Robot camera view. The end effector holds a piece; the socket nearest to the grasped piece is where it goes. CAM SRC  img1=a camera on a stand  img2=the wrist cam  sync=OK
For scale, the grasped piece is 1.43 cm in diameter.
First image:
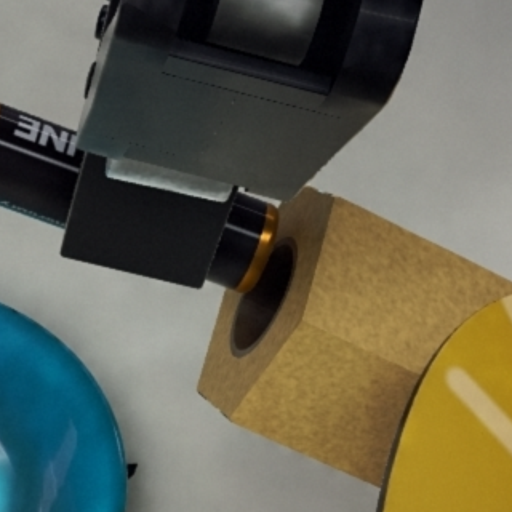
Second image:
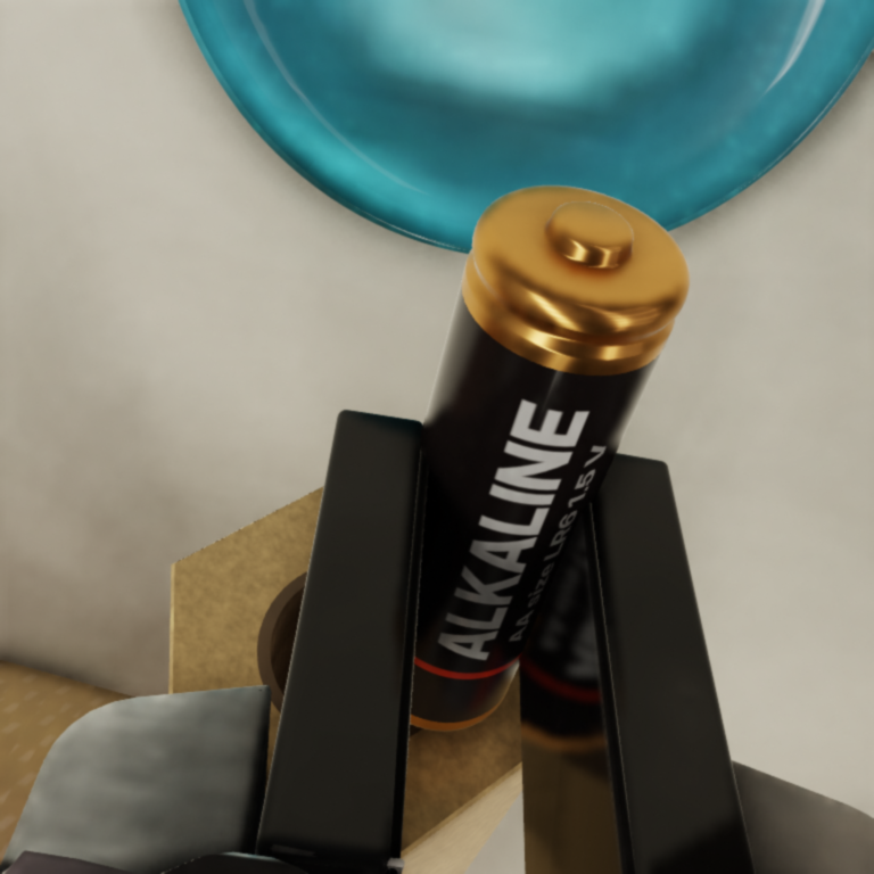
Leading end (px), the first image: [263, 251]
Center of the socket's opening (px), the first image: [263, 296]
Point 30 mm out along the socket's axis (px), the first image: [81, 212]
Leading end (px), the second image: [435, 667]
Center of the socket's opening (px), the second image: [360, 648]
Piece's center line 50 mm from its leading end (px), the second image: [592, 225]
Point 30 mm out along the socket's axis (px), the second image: [404, 470]
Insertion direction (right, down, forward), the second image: [-0.17, 0.60, 0.79]
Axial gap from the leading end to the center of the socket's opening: 1.7 mm
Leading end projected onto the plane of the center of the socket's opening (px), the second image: [432, 675]
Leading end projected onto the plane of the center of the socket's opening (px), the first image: [272, 255]
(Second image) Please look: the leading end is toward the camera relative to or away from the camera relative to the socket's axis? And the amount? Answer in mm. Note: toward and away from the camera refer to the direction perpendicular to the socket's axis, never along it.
Toward, 0.3 mm
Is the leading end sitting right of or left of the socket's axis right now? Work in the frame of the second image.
Right
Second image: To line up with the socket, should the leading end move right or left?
Left
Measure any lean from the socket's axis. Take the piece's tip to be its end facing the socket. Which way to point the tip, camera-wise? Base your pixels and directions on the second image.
Away from the camera.
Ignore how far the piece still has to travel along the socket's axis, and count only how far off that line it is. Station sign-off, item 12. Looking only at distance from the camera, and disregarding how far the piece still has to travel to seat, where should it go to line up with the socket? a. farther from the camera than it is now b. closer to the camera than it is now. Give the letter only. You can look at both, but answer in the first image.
b
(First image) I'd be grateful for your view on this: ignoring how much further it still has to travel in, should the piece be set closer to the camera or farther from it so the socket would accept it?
closer
